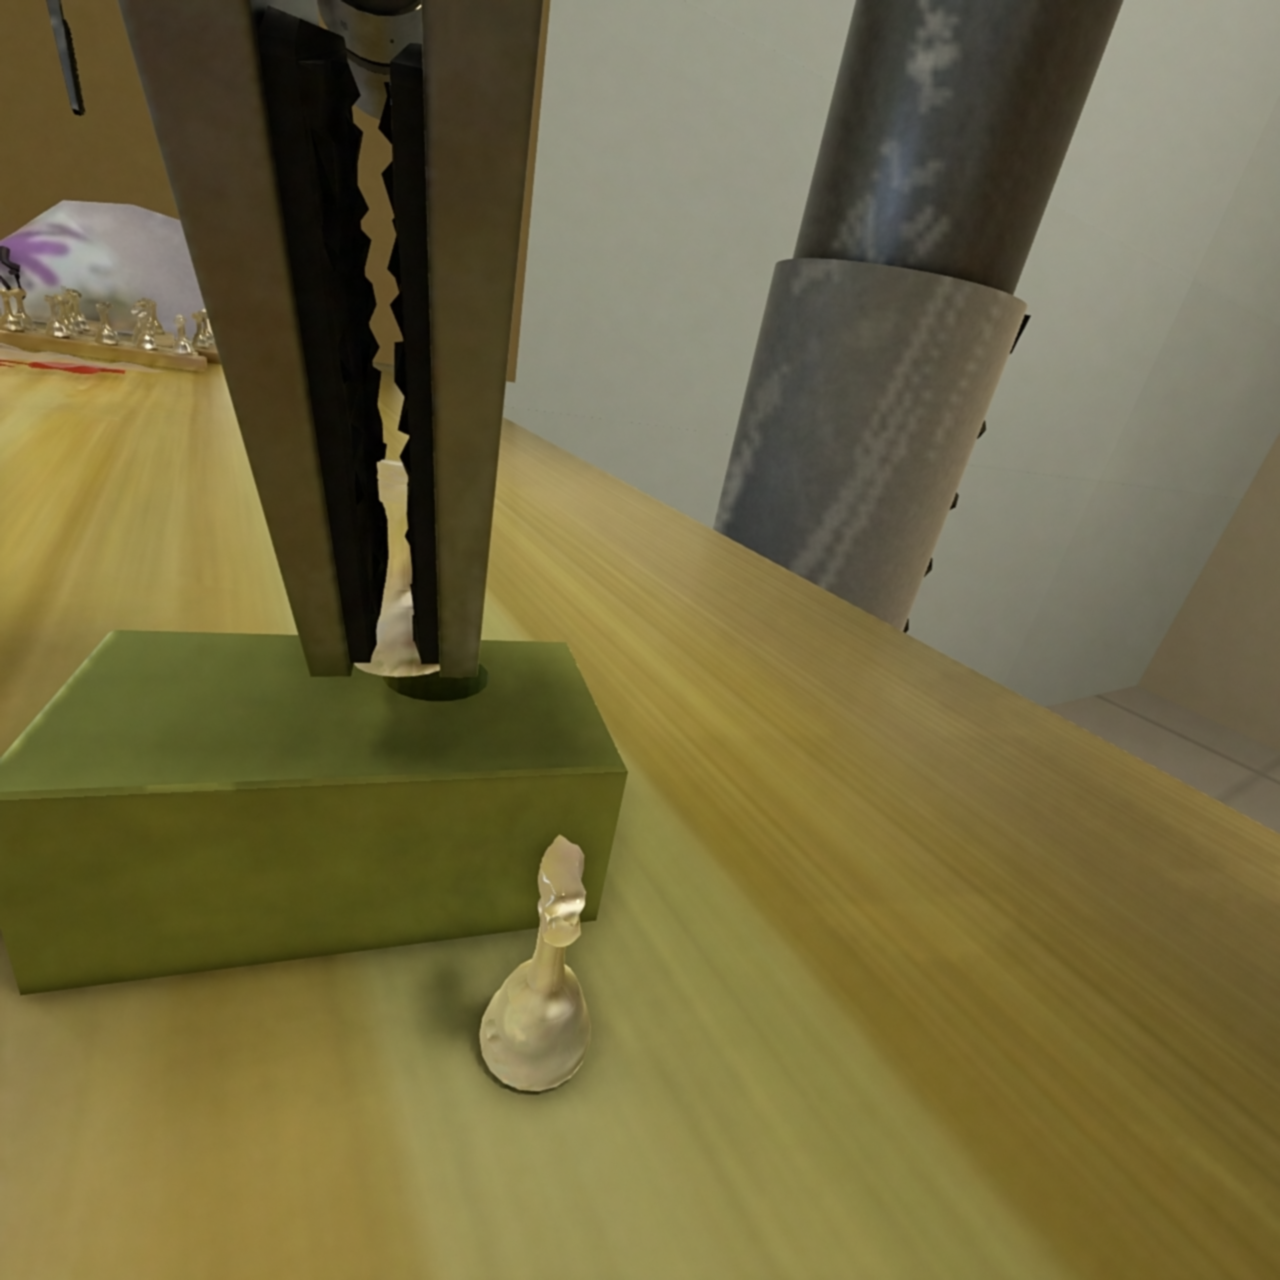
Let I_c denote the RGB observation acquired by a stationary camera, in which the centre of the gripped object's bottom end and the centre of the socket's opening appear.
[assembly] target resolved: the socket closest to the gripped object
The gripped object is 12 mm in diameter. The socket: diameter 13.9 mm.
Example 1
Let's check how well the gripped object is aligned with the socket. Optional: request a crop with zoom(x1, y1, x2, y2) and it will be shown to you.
zoom(180, 360, 700, 880)
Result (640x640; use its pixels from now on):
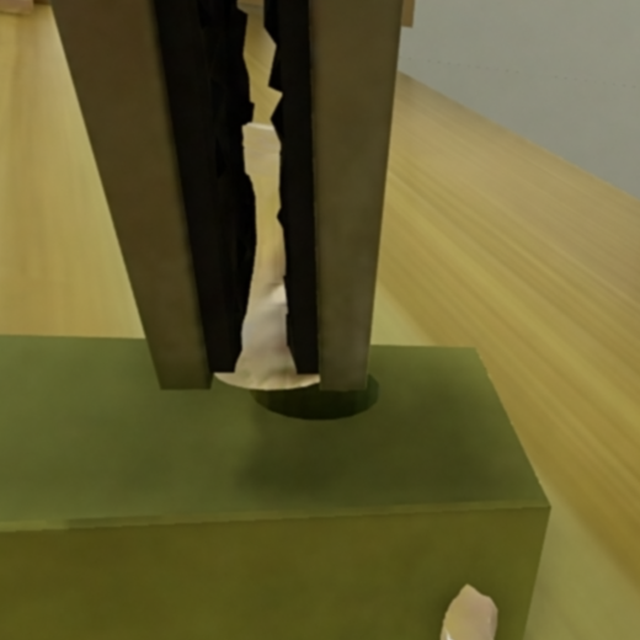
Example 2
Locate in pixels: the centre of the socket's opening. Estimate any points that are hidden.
(316, 387)
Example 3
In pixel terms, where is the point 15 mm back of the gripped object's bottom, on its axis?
(272, 221)
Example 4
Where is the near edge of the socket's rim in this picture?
(316, 420)
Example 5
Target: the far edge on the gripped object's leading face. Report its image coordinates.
(279, 346)
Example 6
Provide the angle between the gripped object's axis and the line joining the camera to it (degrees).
68
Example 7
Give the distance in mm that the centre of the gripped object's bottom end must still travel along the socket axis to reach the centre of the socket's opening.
5.0 mm
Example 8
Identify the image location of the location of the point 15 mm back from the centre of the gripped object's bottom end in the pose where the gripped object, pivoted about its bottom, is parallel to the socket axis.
(282, 226)
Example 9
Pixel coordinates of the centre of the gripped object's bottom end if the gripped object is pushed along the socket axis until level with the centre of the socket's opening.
(274, 408)
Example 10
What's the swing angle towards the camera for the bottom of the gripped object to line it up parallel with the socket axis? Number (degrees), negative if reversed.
-6
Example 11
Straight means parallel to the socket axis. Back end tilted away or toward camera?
away
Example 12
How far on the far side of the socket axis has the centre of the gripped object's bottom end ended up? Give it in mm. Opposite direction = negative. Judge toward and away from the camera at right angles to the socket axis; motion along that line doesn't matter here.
-4.8
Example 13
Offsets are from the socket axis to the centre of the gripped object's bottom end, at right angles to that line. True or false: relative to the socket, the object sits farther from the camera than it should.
False
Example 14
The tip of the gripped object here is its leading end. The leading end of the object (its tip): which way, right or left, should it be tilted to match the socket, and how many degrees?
Left, 3°
